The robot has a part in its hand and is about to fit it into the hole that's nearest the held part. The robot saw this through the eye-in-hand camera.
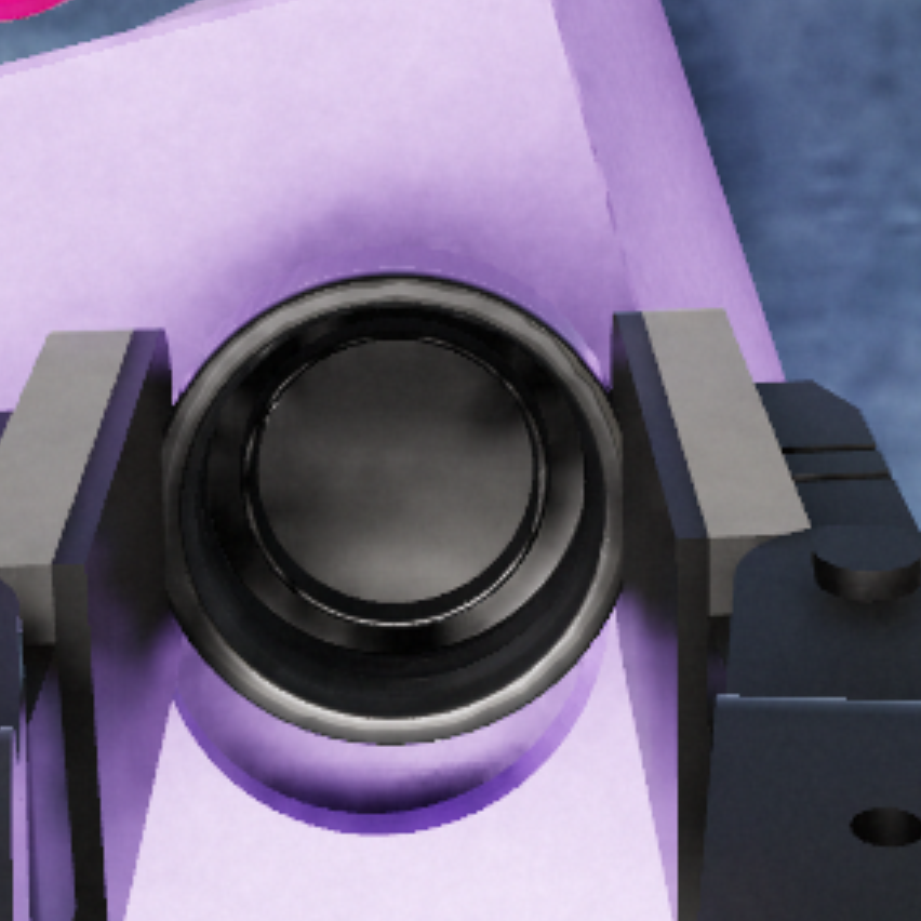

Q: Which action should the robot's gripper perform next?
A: Tilt the part's rear end 4° right and 11° toward the top of the picture, pivoting on its leading end. Move the part 10 mm toward the bottom of the picture. Then push it straight in.
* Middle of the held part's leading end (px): (396, 464)
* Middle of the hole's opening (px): (385, 604)
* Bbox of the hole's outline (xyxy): [155, 375, 610, 834]
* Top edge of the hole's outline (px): (386, 375)
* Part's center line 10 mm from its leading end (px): (395, 511)
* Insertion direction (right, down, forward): [-0.14, 0.06, 0.99]
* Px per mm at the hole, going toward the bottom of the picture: 15.4
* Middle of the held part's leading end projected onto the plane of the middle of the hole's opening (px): (390, 457)
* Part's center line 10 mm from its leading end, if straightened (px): (406, 480)
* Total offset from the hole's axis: 10 mm
